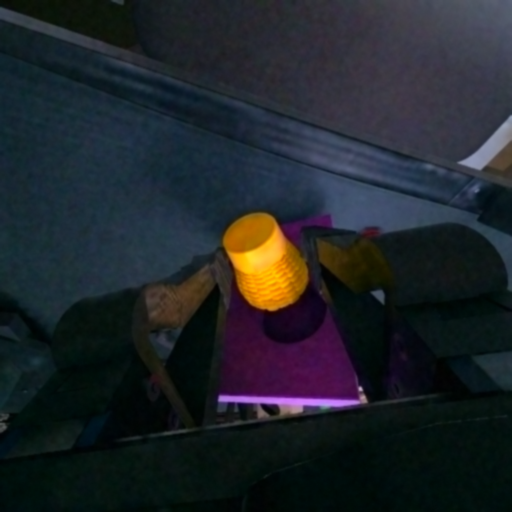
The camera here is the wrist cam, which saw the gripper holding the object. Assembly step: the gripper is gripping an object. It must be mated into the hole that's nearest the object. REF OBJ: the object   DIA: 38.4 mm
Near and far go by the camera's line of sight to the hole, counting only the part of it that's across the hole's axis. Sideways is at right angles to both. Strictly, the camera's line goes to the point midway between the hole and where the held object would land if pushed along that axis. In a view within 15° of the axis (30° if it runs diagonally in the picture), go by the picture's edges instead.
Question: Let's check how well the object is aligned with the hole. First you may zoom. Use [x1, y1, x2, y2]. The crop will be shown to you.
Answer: [200, 200, 400, 400]
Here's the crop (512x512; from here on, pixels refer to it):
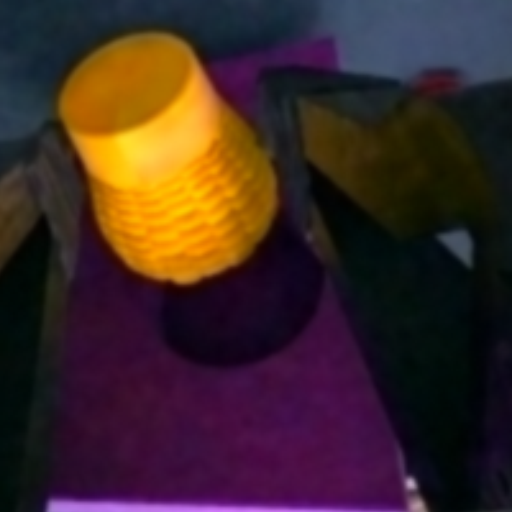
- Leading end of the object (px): [192, 207]
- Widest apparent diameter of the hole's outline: 186 px
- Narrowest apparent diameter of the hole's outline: 163 px
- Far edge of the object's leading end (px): [163, 153]
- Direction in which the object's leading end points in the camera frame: [0.36, 0.64, 0.68]
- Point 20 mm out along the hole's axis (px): [203, 227]
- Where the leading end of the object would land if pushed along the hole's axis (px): [210, 240]
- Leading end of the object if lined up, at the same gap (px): [211, 243]
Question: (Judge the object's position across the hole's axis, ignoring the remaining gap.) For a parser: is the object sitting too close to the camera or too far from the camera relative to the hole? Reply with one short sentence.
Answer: It is too far from the camera.
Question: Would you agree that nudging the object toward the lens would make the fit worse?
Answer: No
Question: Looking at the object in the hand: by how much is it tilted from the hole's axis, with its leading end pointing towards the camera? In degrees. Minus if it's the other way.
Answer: 1
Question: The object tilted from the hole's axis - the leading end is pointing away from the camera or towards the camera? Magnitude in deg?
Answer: 1° towards
